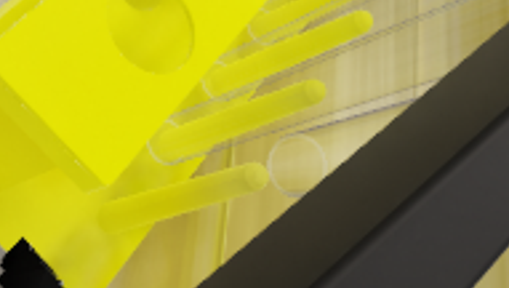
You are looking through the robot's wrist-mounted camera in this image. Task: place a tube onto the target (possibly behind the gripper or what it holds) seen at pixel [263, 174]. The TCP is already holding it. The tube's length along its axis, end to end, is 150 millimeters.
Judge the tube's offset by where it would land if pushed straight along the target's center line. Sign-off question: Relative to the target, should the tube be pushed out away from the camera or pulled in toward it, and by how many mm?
In toward the camera, 7 mm
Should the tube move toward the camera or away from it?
toward
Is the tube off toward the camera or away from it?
away
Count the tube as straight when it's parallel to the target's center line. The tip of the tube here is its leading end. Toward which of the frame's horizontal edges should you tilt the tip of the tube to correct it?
Toward the bottom edge
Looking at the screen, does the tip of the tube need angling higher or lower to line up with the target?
Lower
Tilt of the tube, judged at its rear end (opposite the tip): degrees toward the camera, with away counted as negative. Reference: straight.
24°
